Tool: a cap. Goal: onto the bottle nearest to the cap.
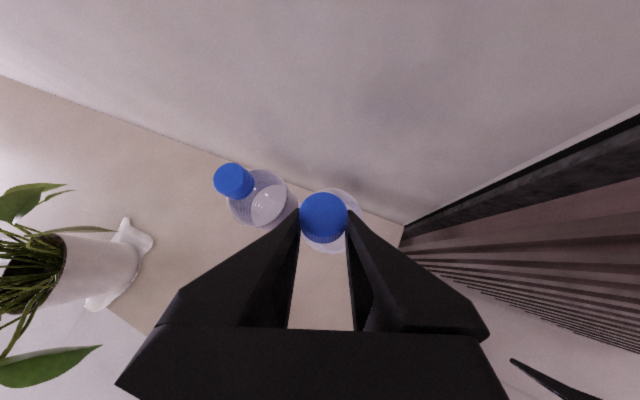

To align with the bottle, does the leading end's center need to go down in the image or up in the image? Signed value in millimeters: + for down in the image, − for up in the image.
-14

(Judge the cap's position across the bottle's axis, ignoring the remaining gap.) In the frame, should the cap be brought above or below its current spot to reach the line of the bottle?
Above

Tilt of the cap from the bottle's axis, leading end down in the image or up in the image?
down

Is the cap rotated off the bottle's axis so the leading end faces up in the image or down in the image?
down

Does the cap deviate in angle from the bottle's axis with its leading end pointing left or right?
left

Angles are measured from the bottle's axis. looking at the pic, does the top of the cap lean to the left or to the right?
right

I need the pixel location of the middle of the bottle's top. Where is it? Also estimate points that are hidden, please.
(324, 206)

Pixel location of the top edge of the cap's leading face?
(322, 200)

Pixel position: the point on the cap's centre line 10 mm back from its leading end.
(323, 214)

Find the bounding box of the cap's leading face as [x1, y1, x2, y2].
[299, 200, 346, 243]

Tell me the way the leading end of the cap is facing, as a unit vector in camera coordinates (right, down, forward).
[0.00, 0.47, 0.88]

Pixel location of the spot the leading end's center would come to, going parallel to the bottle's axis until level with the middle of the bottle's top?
(325, 225)

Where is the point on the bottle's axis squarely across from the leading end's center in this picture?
(321, 200)

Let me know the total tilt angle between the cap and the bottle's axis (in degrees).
13.8
